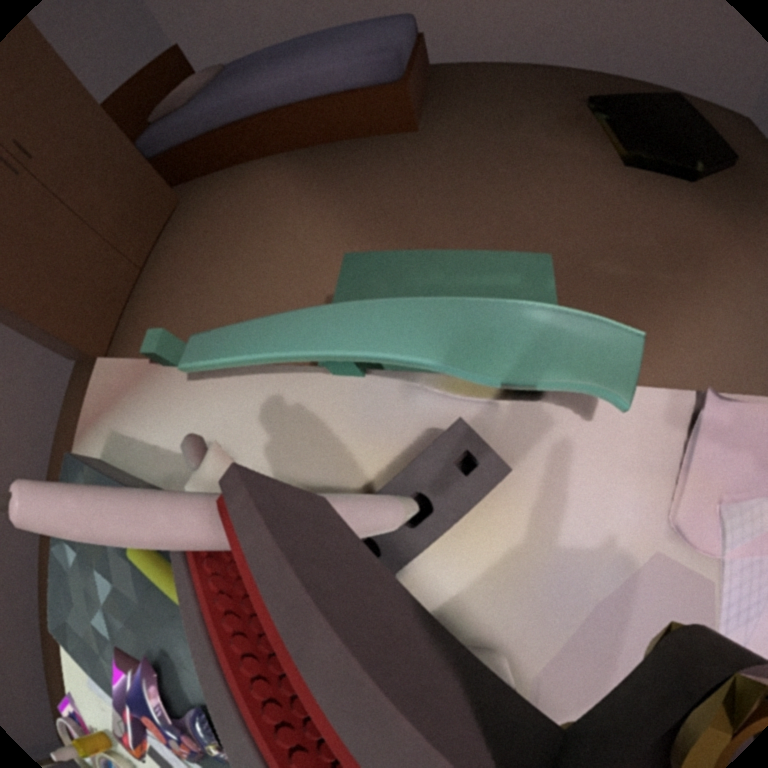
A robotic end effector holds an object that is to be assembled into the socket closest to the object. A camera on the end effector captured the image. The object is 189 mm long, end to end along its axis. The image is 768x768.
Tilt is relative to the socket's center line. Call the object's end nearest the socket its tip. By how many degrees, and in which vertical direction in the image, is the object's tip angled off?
2° up

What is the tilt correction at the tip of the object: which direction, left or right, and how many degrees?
Left, 10°

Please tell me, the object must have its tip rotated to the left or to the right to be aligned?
To the left.
